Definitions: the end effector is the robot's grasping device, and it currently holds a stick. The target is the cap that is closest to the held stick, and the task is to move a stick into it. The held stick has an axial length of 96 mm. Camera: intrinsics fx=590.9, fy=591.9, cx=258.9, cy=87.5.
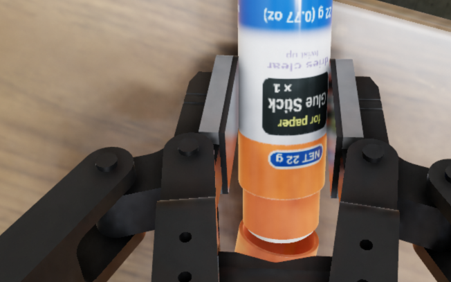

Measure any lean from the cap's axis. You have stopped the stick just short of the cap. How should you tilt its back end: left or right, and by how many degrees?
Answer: Right, 9°
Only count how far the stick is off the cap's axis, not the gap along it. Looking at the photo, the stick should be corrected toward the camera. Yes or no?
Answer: No
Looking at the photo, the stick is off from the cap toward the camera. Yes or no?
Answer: Yes
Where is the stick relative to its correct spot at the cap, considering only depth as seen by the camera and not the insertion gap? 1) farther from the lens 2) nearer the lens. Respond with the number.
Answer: 2
